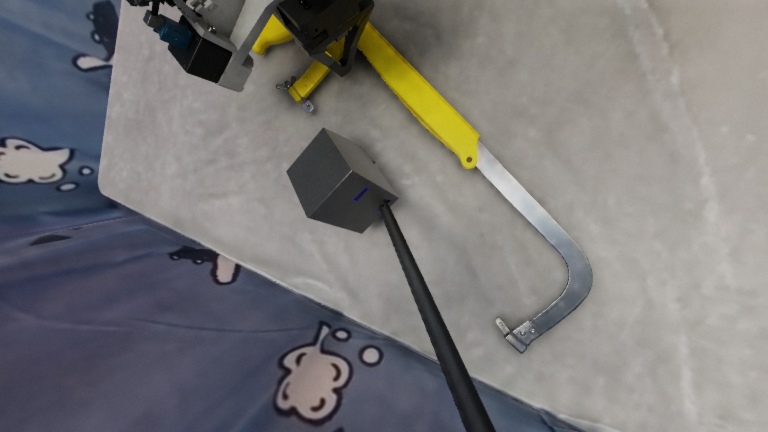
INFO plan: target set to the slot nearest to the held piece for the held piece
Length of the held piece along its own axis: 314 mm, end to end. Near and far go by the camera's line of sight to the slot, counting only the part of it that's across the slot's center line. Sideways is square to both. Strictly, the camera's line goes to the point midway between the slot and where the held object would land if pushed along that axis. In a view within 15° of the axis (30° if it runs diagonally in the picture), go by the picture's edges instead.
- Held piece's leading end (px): (381, 201)
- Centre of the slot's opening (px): (384, 205)
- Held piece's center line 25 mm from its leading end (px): (387, 215)
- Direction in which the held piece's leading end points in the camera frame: [-0.20, -0.49, 0.85]
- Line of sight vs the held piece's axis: 29°
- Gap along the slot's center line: 0.0012 m
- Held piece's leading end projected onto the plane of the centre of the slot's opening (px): (381, 200)
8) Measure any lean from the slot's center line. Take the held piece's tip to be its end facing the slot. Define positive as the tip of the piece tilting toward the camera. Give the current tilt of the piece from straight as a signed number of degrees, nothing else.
-27
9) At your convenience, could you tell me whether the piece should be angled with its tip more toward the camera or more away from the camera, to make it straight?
Toward
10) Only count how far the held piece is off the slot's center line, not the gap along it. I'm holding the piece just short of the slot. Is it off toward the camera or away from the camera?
It's off toward the camera.
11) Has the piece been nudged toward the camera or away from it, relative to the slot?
Toward it
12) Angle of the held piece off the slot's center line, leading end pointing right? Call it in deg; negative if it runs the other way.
5
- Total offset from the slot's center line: 0.0091 m
